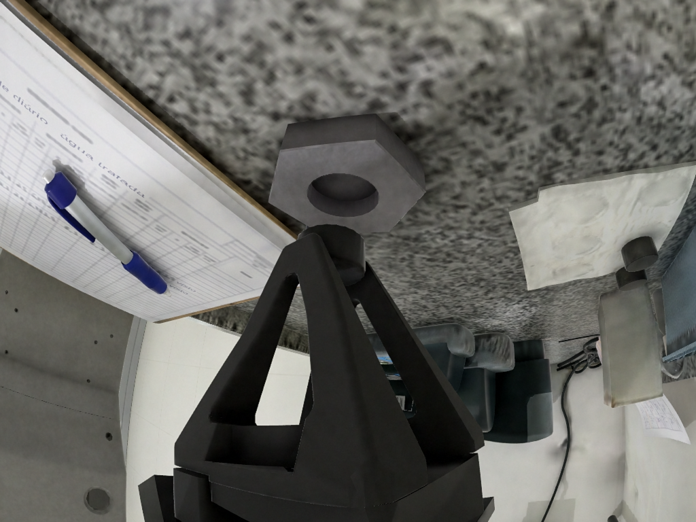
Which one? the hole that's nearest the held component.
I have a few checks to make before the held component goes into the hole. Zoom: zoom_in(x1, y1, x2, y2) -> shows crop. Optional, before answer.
zoom_in(260, 140, 420, 300)
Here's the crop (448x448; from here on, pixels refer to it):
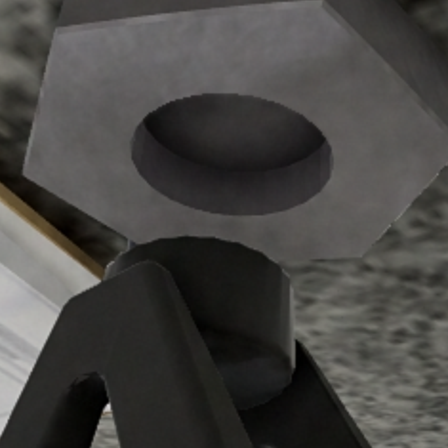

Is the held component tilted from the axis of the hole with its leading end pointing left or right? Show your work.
Leading end at [197, 286]
10 mm back along its center line: [194, 354]
If it were straight, that would be at [190, 356]
The difference has a component of 3.6 px right
At about 7.96 px/mm, that's 3.6 / 7.96 = 0.5 mm
Its back end leans asin(0.5 / 10) = 3° that way, so its leading end points left
=> Left

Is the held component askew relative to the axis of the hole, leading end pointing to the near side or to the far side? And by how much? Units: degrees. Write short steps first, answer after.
If it were straight, the held component would be seen about 61° from end-on
It's seen about 58° from end-on
Its back end leans 61 - 58 = 3° to the near side, so its leading end points to the far side
=> Far side, 3°

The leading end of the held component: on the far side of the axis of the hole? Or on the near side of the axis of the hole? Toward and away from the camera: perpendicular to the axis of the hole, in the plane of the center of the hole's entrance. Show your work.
Leading end at [197, 286], hole at [231, 160]
Gap along the axis ≈ 15.2 mm
Pushed straight in, it lands at [207, 192]
Its miss has a component of 34.7 px to the far side
Scale that way ≈ 4.33 px/mm
Offset = 34.7 / 4.33 = 8.0 mm
=> Far side
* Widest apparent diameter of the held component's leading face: 192 px
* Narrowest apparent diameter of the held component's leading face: 101 px
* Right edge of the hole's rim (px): [333, 171]
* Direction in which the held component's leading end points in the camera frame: [0.02, -0.87, 0.48]
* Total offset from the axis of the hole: 8.5 mm
